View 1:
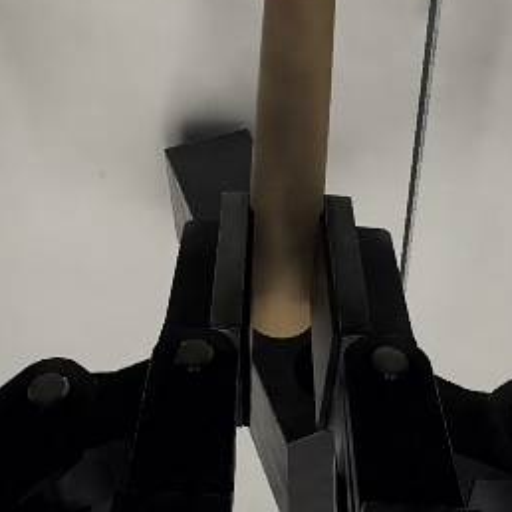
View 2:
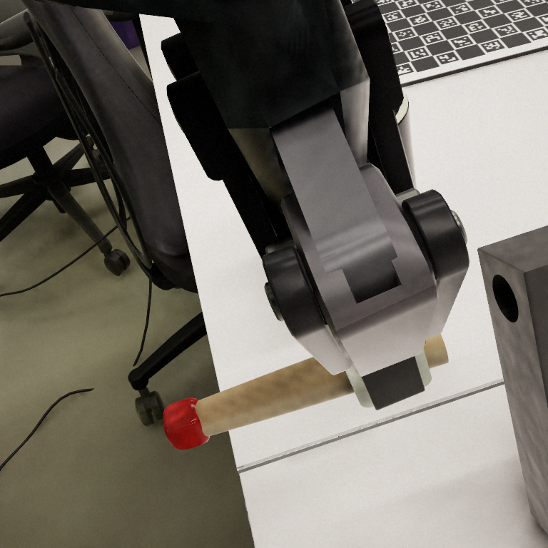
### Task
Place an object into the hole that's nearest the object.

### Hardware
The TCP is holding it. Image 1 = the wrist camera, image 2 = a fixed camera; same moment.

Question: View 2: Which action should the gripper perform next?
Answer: Swing the object's back end 6° nearer to the camera, pivoting on its leading end. Shift the object 5.1 mm toward the top of the picture and 10.1 mm further from the camera. Then slide it straight in.
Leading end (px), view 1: (279, 309)
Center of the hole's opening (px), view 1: (327, 369)
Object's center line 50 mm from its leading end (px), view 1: (293, 100)
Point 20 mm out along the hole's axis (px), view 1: (328, 313)
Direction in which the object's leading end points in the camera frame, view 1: [-0.03, 0.88, 0.48]
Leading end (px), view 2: (438, 338)
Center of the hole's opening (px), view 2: (505, 298)
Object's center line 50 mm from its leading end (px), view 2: (276, 393)
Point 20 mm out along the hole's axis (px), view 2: (444, 318)
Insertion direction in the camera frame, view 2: [0.95, -0.31, 0.04]
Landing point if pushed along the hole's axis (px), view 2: (523, 310)
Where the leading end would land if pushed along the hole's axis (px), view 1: (281, 385)
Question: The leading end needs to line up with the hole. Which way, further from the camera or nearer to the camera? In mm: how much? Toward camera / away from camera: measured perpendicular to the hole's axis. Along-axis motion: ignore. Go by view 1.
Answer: Further, 4.5 mm
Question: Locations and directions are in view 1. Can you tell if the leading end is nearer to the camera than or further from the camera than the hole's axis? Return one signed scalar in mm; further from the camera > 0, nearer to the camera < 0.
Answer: -4.5
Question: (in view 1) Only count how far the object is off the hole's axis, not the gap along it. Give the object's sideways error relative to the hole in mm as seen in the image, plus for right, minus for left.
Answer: -10.4 mm
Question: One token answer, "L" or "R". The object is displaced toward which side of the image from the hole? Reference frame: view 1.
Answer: L
